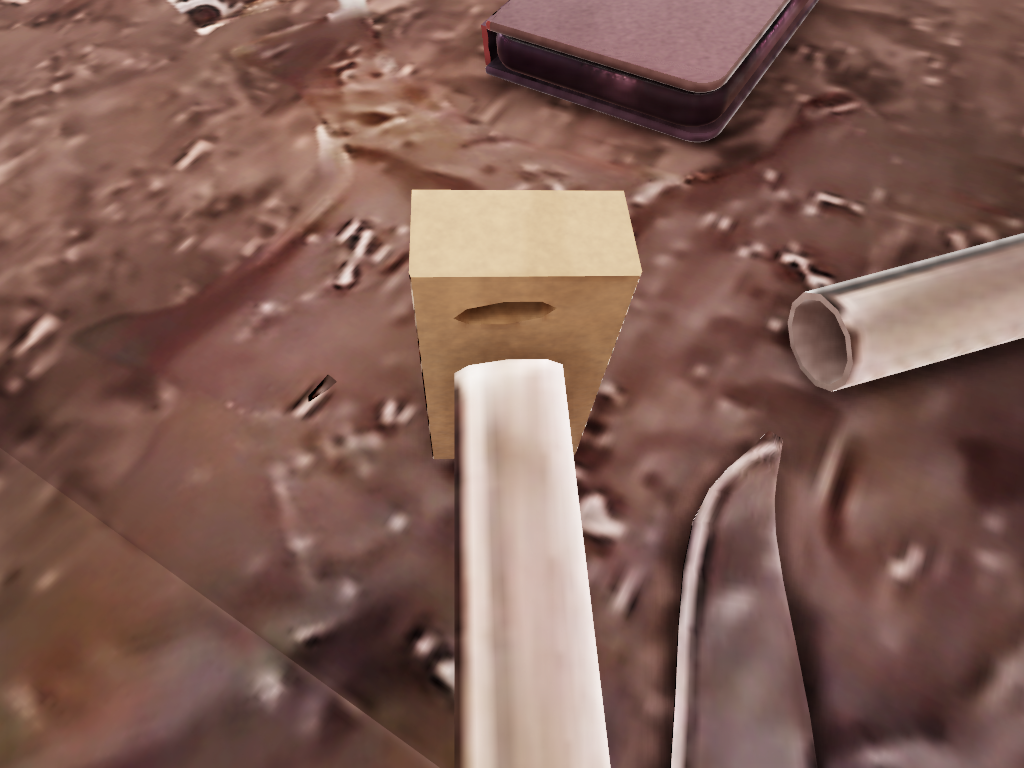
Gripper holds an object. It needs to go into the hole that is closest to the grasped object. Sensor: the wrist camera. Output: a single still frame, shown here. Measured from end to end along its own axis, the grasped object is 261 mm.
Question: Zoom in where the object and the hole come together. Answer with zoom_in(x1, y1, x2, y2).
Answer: zoom_in(250, 190, 760, 700)
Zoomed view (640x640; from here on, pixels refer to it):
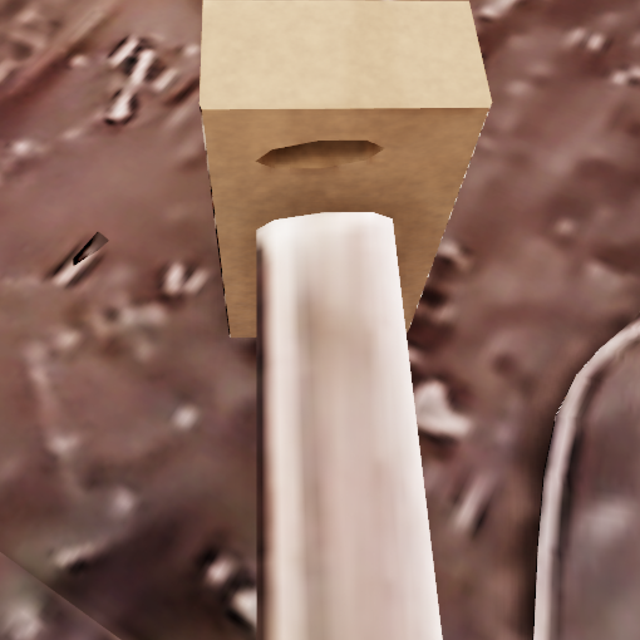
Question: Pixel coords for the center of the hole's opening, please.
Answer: (320, 154)
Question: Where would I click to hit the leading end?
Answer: (324, 224)
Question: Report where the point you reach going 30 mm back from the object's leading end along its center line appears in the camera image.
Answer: (342, 530)
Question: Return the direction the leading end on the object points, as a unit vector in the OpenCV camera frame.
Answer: [-0.05, -0.84, 0.54]
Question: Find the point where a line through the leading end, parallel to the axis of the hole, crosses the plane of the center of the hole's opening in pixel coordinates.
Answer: (318, 136)
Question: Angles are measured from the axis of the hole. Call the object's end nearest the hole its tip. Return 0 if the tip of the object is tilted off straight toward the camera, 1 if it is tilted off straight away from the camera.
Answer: 1
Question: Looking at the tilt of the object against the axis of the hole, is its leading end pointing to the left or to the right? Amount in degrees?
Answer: right, 0.5°
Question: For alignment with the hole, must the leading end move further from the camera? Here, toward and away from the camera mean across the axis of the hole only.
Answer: yes
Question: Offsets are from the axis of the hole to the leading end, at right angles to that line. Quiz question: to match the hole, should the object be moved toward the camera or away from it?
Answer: Away from it
